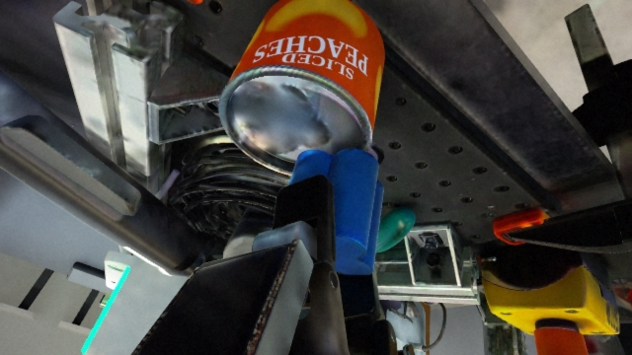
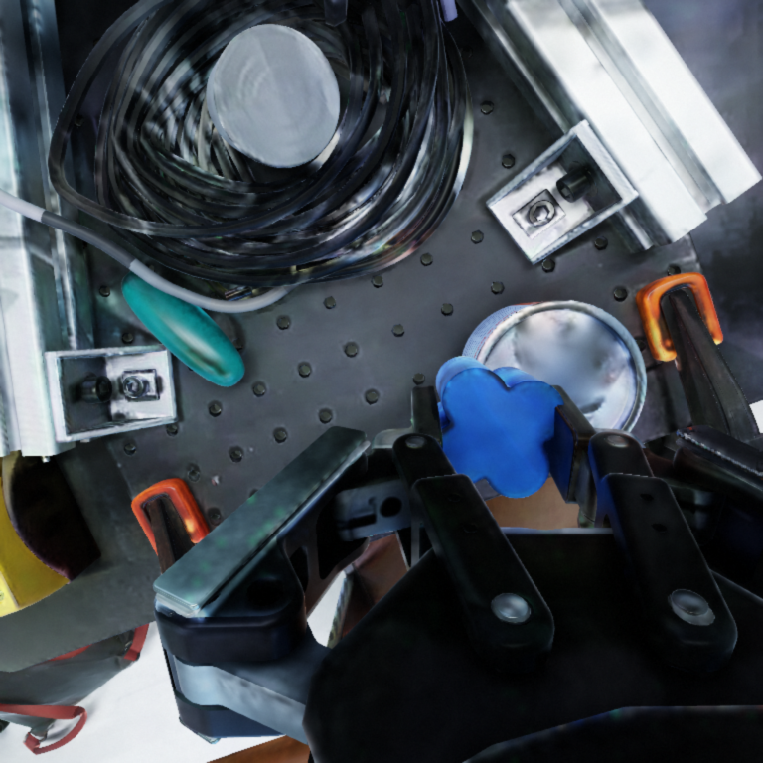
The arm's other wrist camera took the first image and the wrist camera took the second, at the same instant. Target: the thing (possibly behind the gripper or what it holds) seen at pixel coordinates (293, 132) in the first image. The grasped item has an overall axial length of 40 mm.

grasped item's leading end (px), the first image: [341, 175]
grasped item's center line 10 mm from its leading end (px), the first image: [337, 193]
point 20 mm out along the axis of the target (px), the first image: [280, 170]
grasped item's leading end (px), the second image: [478, 408]
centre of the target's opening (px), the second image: [557, 387]
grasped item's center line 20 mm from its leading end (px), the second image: [486, 420]
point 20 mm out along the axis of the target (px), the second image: [574, 396]
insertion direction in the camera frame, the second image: [0.06, -0.14, 0.99]
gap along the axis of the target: 1.8 mm
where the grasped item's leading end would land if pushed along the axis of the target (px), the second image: [478, 407]
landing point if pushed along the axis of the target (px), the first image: [341, 172]
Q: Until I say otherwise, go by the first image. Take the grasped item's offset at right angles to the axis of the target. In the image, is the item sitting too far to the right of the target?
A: Yes
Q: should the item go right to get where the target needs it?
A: no
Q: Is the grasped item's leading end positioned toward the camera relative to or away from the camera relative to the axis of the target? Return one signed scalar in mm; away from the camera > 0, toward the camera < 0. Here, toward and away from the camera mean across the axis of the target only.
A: 17.8
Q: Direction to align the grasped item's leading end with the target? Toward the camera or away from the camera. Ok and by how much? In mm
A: toward, 17.8 mm
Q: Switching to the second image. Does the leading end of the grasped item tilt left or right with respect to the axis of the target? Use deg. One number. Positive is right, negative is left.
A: 0
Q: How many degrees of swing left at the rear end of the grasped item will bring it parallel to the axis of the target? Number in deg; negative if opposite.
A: 0
